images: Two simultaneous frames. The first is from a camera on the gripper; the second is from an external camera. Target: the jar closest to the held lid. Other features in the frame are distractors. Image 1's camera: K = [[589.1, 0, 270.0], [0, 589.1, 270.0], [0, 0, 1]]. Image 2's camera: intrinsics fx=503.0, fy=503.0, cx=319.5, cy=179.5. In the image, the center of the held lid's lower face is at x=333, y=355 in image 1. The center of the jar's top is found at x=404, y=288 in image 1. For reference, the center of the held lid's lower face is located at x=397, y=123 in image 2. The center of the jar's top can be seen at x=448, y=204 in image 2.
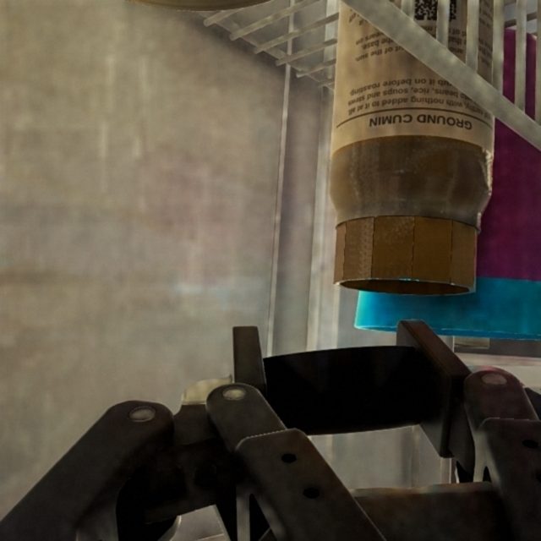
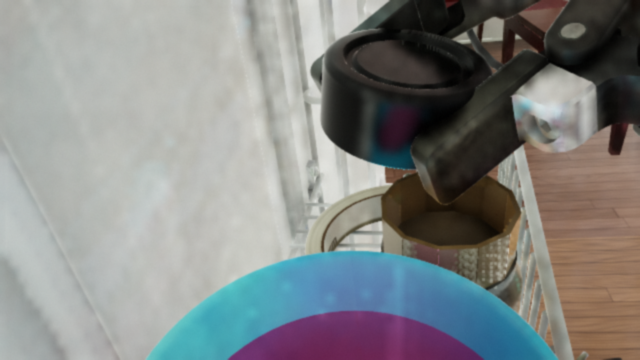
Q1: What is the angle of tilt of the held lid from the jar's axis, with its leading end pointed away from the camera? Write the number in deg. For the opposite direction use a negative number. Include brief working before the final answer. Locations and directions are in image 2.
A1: If it were straight, the held lid would be seen about 62° from end-on
It's seen about 60° from end-on
Its rear end leans 62 - 60 = 2° nearer to the camera, so its leading end points further from the camera
Answer: 2
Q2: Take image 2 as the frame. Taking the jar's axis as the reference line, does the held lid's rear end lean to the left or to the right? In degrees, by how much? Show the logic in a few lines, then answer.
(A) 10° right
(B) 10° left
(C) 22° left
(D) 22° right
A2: Leading end at x=397, y=123
10 mm back along its center line: x=403, y=91
If it were straight, that would be at x=396, y=90
The difference has a component of 6.9 px to the right
At about 3.77 px/mm, that's 6.9 / 3.77 = 1.8 mm
Its rear end leans asin(1.8 / 10) = 10° that way, so its leading end points to the left
Answer: A
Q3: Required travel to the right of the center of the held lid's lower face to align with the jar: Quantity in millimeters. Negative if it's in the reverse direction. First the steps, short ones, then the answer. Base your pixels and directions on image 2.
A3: Leading end at x=397, y=123, jar at x=448, y=204
Gap along the axis ≈ 19.5 mm
Pushed straight on, it lands at x=399, y=181
Its miss has a component of 48.5 px to the left
Scale that way ≈ 3.52 px/mm
Offset = 48.5 / 3.52 = 13.8 mm
Answer: 13.8
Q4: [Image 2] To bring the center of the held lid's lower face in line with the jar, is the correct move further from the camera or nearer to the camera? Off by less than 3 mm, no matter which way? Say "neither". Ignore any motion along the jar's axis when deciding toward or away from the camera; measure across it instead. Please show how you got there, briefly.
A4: Image 2: leading end at x=397, y=123, jar at x=448, y=204
Image 1: leading end at x=333, y=355, jar at x=404, y=288
Let g be the gap along the axis, d the offset away from image 2's camera, and s the offset to the right in image 2
s ≈ -13.8 mm
In image 2 it looks 22.0 mm out along the axis: 0.8 g + 0.6 d + 0.04 s = 22.0
In image 1 it looks 19.3 mm out along the axis: 1.0 g - 0.08 d - 0.06 s = 19.3
Solving: g = 19.4 mm, d = 11.7 mm
Answer: Nearer
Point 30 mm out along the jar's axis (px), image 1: x=398, y=399
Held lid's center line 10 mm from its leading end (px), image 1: x=337, y=392
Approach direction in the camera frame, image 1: [0.08, -0.99, 0.12]
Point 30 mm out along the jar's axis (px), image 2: x=451, y=106
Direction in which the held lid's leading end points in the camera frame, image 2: [-0.05, 0.79, 0.61]
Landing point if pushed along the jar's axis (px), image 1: x=338, y=284
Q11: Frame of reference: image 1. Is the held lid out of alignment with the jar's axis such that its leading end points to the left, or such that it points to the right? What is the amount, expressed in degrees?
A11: 10° left
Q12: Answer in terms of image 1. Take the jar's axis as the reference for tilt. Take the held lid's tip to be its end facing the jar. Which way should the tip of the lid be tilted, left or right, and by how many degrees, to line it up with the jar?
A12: Right, 10 degrees
